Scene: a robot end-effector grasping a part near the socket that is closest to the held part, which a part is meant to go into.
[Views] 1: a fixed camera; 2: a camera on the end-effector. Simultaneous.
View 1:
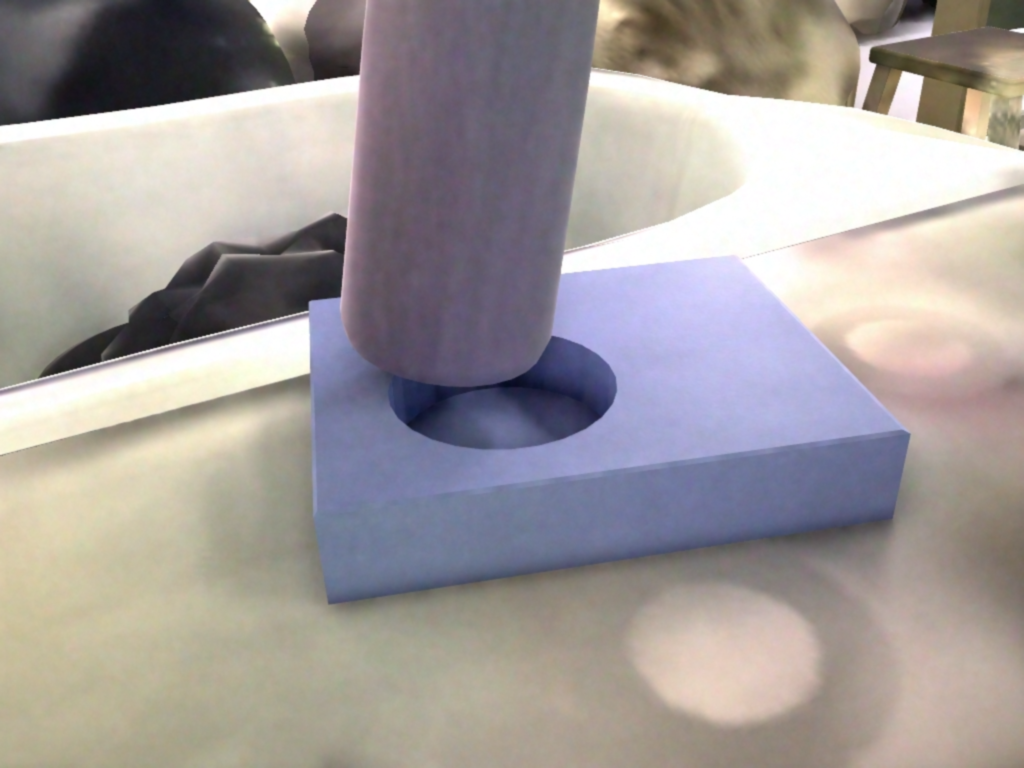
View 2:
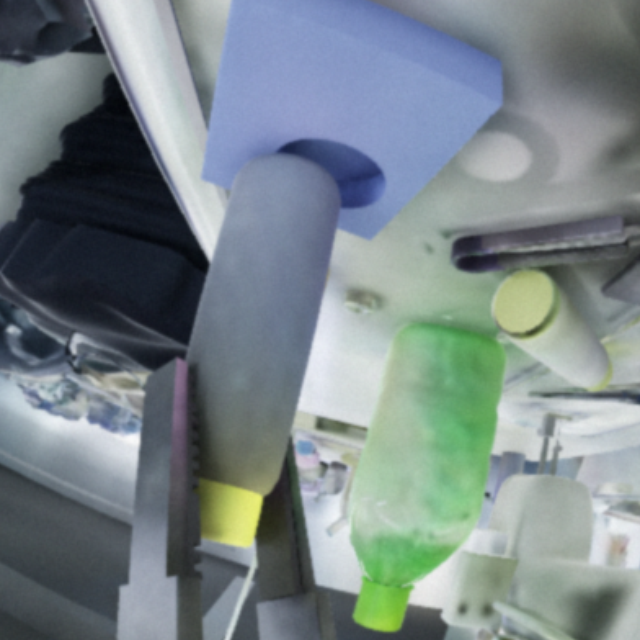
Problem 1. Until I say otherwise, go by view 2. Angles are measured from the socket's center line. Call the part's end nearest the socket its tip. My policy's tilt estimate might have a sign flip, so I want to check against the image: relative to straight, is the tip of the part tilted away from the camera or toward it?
The tip is tilted away from the camera.

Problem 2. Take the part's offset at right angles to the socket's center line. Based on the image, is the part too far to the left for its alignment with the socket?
Yes

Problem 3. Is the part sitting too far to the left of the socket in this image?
Yes

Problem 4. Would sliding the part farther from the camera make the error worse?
Yes

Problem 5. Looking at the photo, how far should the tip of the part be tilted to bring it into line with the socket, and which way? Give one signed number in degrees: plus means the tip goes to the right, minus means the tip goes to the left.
3.3°
